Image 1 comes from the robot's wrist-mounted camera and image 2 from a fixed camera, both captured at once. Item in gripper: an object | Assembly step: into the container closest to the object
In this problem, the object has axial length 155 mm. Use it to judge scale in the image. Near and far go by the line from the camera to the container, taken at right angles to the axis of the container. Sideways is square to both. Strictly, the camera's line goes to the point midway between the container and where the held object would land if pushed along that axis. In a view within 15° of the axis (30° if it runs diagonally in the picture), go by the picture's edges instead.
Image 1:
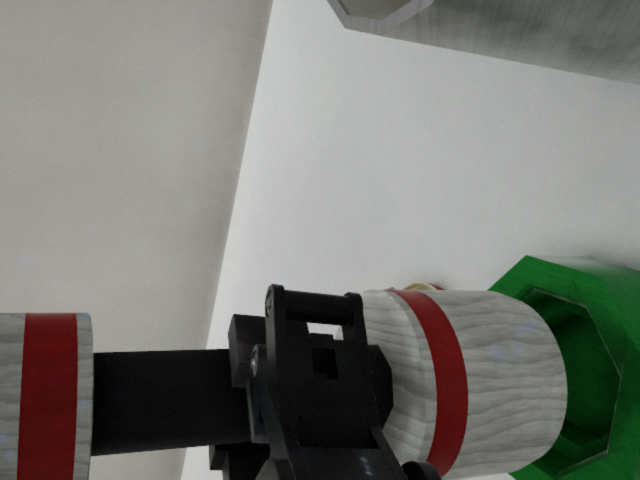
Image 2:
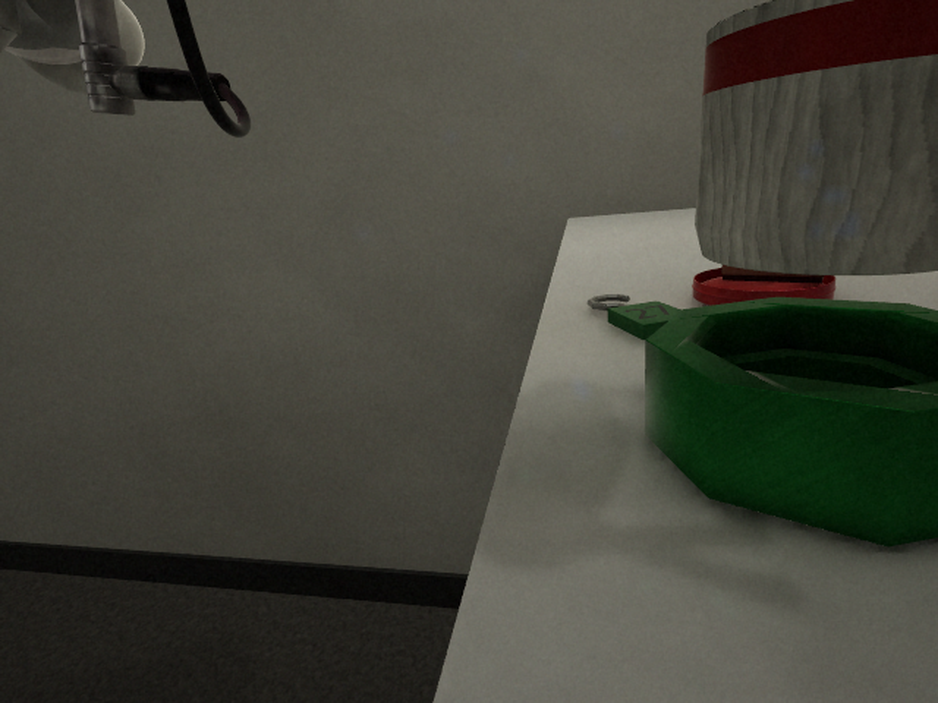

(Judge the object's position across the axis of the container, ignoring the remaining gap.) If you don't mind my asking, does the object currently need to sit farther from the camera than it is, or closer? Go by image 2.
farther
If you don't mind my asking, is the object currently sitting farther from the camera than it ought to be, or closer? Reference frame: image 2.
closer
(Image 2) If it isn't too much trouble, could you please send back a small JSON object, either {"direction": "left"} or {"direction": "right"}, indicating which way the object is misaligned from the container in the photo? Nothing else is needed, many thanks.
{"direction": "left"}
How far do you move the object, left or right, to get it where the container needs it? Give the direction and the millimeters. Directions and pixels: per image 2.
3 mm right
